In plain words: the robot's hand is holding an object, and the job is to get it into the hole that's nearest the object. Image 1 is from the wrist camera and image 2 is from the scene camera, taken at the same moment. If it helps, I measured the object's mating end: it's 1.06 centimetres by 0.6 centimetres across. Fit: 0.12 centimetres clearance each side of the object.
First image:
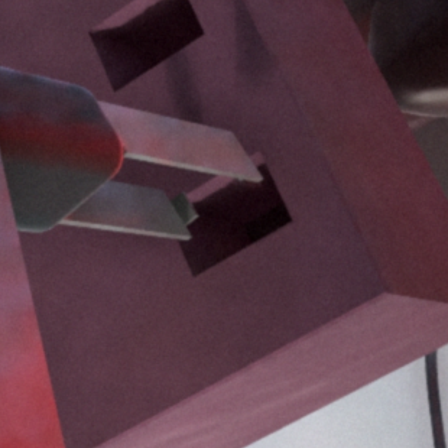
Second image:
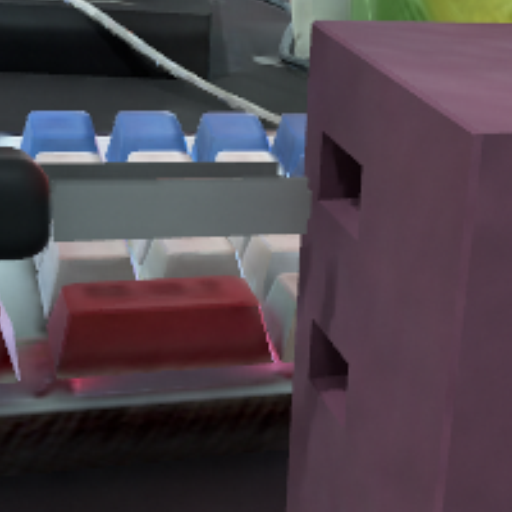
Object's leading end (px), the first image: (212, 186)
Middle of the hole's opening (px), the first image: (226, 214)
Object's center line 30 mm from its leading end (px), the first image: (49, 157)
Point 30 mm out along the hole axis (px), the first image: (66, 180)
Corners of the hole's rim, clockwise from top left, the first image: (163, 208), (259, 150), (292, 221), (193, 278)
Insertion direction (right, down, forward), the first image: [0.64, 0.23, 0.74]
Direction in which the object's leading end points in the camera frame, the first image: [0.63, 0.20, 0.75]
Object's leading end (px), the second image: (295, 196)
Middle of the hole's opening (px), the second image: (339, 184)
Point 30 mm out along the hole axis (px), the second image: (55, 196)
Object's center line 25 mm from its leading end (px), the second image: (60, 200)
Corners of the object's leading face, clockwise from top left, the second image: (281, 161), (312, 177), (311, 233), (280, 213)
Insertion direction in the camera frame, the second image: [0.90, -0.09, 0.43]
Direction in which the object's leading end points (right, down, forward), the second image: [0.89, -0.06, 0.45]
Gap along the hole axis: 4.3 mm
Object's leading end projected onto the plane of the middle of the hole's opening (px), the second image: (333, 194)
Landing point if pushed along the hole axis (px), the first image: (232, 191)
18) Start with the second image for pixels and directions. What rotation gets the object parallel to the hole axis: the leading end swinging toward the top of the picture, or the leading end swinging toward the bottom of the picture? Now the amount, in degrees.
Up, 2 degrees
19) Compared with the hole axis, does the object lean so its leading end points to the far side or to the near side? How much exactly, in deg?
Far side, 1 degree
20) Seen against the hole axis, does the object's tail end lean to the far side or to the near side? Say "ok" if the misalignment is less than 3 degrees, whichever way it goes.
ok
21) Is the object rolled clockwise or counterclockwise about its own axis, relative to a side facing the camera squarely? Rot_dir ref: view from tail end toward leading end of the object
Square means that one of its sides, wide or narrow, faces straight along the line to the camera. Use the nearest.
Clockwise
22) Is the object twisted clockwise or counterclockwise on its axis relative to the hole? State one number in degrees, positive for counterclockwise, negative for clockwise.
8
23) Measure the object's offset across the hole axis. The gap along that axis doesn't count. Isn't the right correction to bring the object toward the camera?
Yes
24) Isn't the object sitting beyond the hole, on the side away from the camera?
Yes
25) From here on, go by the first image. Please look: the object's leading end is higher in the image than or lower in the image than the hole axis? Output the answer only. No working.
Higher
